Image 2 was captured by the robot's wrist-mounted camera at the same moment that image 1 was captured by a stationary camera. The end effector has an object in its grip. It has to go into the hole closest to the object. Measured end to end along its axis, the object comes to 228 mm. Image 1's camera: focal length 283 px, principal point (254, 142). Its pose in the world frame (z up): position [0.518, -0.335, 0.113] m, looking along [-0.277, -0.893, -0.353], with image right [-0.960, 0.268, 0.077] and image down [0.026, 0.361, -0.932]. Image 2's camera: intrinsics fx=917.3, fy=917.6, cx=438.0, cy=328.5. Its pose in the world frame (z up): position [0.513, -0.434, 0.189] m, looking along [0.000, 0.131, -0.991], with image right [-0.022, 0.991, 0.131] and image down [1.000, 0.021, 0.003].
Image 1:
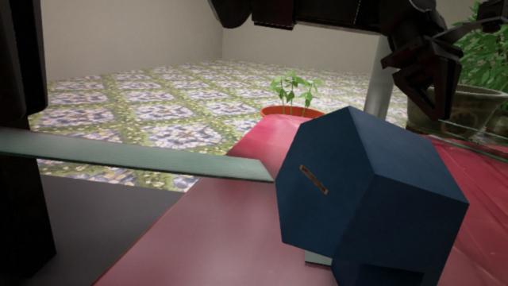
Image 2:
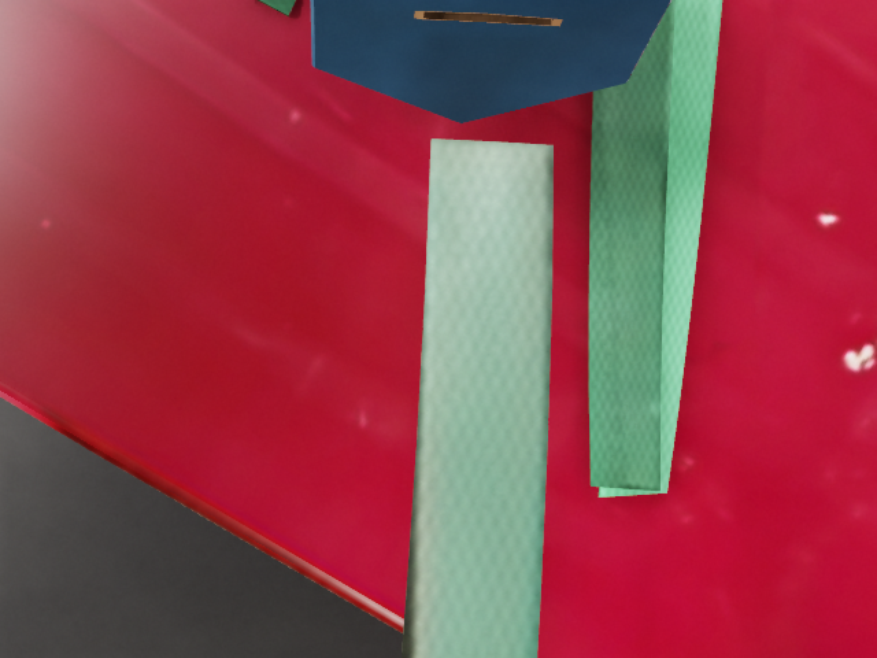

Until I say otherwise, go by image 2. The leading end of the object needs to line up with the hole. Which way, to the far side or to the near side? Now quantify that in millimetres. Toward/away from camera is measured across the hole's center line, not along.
1.7 mm to the near side
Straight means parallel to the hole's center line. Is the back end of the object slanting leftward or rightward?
It slants leftward.
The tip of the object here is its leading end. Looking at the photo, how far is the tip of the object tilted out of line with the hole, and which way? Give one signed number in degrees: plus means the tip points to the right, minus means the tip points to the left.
6°
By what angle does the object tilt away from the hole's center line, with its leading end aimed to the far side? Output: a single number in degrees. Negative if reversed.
-8
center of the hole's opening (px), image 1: (312, 178)
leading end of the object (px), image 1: (267, 170)
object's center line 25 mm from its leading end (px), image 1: (188, 160)
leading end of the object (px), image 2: (493, 138)
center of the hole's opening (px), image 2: (488, 18)
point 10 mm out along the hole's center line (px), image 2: (491, 83)
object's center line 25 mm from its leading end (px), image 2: (479, 329)
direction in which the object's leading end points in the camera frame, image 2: [0.08, -0.98, 0.17]
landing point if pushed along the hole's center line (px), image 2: (488, 26)
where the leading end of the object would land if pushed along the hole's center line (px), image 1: (310, 182)
